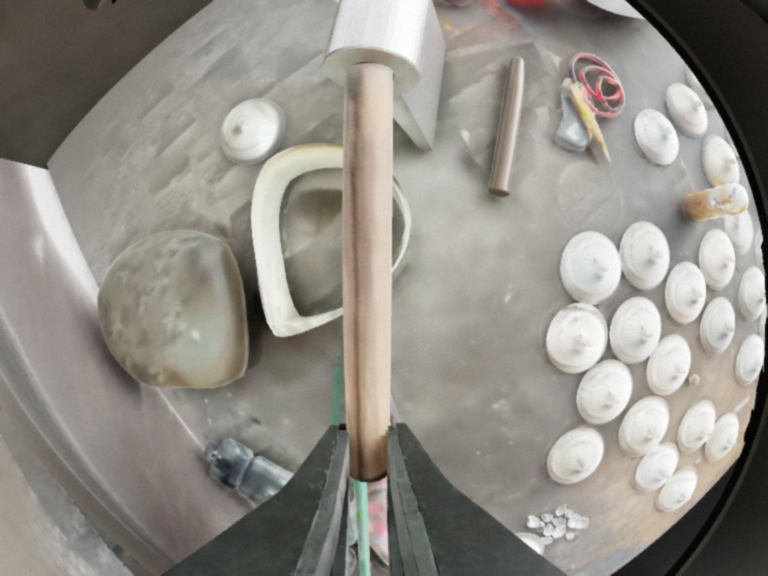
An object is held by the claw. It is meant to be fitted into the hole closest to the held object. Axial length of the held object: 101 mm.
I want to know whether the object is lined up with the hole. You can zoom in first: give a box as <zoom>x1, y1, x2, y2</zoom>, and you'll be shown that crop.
<zoom>220, 0, 480, 260</zoom>
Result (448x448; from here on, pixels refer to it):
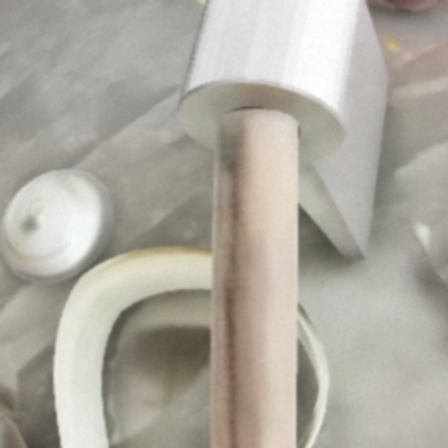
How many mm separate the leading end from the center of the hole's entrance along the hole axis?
4 mm
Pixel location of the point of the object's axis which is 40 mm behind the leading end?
(253, 418)
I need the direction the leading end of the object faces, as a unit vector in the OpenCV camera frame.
[0.01, -0.98, -0.17]
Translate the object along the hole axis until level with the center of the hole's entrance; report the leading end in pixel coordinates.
(261, 101)
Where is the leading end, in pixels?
(256, 124)
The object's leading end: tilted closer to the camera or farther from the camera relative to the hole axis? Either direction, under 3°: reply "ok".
Closer
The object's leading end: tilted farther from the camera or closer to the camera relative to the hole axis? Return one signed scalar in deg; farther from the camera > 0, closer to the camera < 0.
-6
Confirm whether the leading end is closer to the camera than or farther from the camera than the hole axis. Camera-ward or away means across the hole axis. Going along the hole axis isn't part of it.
Closer
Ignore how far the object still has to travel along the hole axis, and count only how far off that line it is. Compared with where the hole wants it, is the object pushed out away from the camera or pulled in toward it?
Pulled in
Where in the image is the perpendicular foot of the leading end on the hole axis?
(255, 150)
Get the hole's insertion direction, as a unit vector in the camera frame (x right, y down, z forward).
[0.15, -0.99, -0.05]
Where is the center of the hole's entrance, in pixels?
(260, 127)
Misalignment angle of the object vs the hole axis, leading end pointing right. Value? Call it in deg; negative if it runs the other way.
-9
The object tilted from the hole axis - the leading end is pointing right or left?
Left
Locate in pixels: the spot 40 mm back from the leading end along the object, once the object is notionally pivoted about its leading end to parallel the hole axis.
(204, 414)
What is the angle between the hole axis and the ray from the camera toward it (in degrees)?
61°
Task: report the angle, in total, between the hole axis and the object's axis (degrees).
11°
